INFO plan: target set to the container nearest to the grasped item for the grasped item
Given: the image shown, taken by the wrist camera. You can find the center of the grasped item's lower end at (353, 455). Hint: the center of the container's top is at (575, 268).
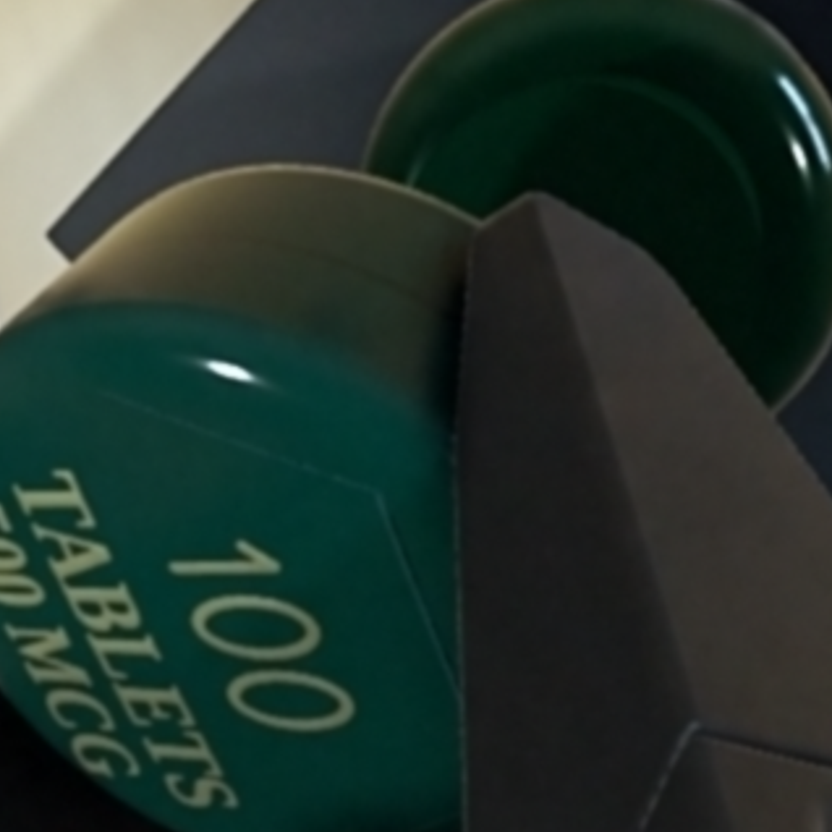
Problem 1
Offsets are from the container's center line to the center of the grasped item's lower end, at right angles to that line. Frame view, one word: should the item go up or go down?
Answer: up
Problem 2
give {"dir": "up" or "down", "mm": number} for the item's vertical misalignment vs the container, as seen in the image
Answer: {"dir": "down", "mm": 5.3}
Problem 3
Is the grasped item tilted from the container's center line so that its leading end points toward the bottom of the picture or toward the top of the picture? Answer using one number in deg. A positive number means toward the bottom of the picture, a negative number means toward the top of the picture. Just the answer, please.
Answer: -21.1
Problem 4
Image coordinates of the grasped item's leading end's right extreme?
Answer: (678, 506)
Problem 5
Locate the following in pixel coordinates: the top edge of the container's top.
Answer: (577, 80)
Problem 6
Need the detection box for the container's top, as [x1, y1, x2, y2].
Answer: [393, 81, 762, 449]
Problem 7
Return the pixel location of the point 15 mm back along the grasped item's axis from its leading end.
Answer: (246, 614)
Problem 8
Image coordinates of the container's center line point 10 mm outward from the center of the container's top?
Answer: (561, 287)
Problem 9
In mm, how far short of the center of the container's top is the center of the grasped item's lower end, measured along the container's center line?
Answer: Can't tell exactly when looking along the axis: roughly 30 to 45 mm. A side view would settle it.
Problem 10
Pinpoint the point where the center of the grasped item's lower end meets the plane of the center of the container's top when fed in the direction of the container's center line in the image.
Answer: (475, 326)
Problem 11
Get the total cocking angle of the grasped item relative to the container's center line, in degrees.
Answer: 23.3 deg
